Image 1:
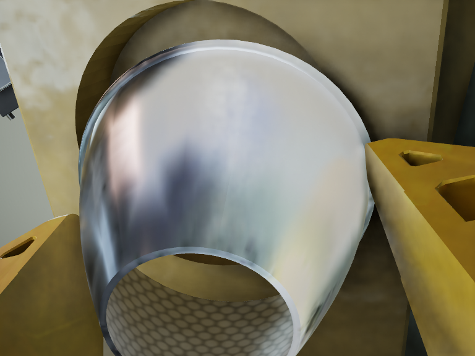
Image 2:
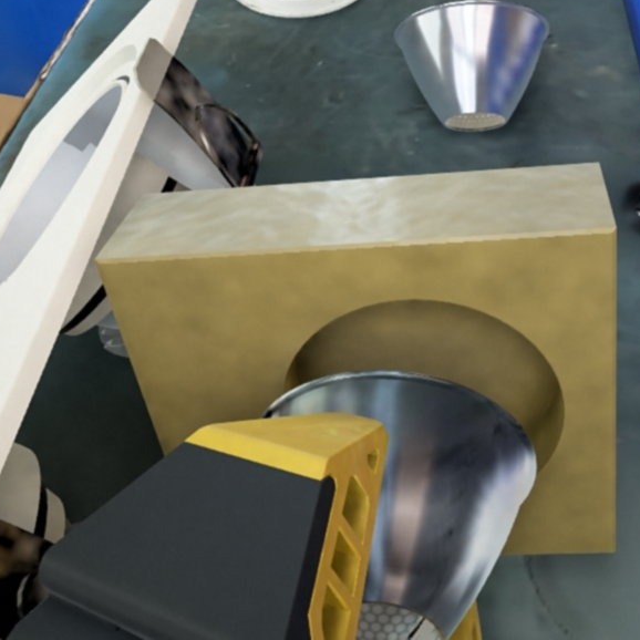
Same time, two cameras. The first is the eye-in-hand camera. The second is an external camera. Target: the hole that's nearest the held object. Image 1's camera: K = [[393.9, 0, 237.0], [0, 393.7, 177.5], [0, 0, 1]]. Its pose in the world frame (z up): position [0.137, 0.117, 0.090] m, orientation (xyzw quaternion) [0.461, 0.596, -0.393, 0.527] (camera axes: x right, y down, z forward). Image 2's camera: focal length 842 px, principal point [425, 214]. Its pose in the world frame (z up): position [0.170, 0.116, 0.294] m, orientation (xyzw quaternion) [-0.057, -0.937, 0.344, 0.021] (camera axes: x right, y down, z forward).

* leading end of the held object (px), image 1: [225, 193]
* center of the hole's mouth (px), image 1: [201, 151]
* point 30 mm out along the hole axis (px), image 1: [158, 203]
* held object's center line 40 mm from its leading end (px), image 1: [203, 305]
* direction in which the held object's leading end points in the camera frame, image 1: [0.06, -0.43, 0.90]
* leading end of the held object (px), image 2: [393, 463]
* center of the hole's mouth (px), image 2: [422, 414]
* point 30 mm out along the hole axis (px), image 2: [414, 502]
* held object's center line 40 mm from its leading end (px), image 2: [378, 612]
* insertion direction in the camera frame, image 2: [0.06, -0.49, 0.87]
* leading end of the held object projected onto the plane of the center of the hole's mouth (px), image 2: [396, 438]
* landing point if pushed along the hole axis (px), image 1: [233, 178]
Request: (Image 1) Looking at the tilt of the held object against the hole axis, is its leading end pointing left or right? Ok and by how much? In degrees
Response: left, 9°
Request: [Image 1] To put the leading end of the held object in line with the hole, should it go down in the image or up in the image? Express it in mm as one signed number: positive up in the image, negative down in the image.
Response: +7
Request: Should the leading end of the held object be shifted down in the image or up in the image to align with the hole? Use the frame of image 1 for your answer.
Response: up
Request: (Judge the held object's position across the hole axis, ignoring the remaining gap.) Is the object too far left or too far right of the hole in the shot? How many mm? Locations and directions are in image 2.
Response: Left, 6 mm
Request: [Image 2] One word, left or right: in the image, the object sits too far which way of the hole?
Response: left
